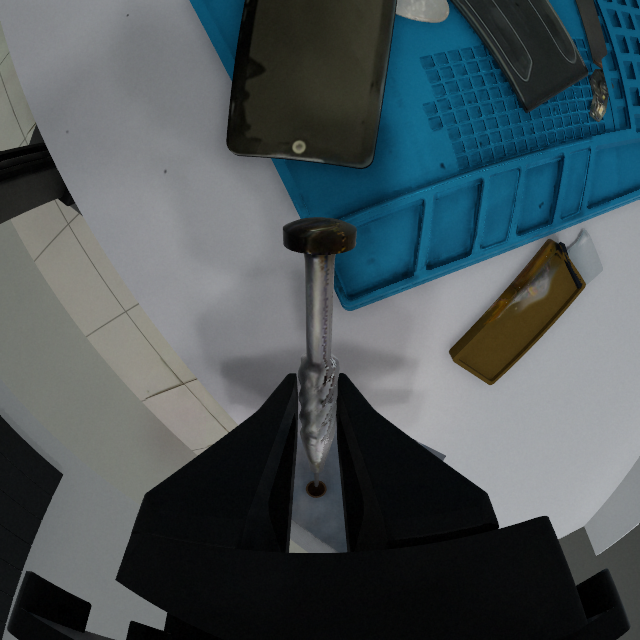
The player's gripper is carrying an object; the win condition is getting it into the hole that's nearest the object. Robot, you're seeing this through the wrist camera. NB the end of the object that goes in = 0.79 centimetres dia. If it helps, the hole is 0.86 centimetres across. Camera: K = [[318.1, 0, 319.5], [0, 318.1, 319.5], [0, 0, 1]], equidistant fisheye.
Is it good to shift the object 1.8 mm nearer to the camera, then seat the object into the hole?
Yes. It's already straight, so go ahead.
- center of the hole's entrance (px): (316, 488)
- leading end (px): (316, 485)
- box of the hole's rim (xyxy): [307, 481, 324, 496]
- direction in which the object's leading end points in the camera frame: [-0.01, 0.85, 0.53]
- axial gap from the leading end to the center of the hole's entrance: 0.7 mm
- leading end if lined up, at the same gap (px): (316, 488)
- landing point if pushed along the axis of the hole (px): (316, 485)
